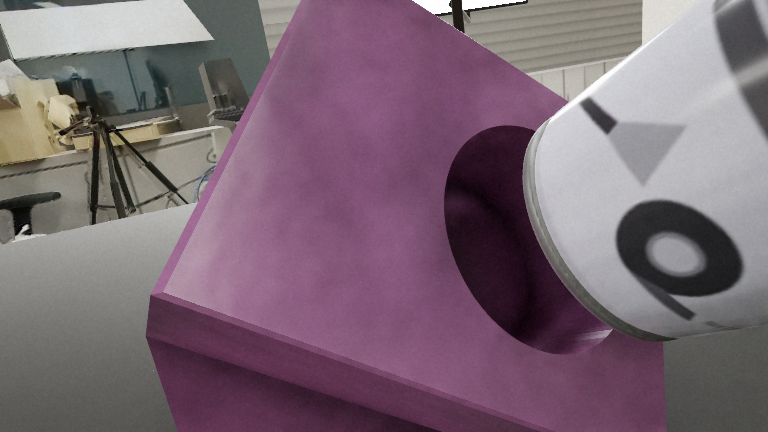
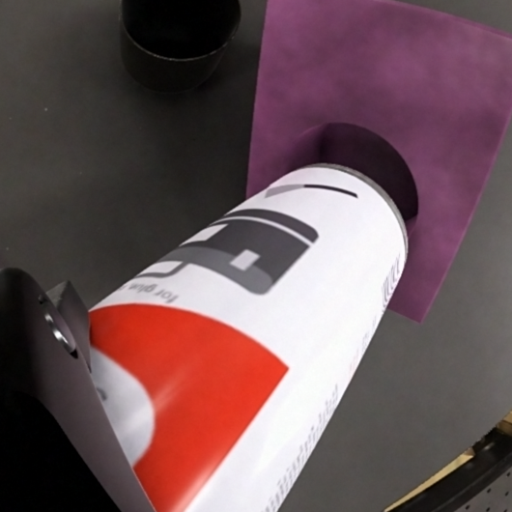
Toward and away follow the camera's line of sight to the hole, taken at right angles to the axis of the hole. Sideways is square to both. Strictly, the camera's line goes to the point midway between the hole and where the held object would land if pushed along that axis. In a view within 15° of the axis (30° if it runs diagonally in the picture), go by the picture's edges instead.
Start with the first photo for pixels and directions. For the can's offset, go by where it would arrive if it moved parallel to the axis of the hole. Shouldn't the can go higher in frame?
Yes

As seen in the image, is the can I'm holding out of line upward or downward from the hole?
downward

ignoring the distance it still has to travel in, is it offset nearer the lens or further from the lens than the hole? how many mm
further from the lens, 9 mm

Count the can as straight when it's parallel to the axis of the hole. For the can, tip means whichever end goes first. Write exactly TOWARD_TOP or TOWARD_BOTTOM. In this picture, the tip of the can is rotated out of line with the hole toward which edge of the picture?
TOWARD_BOTTOM

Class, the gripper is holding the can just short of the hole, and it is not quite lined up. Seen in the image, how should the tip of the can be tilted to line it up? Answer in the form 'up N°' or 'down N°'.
up 4°
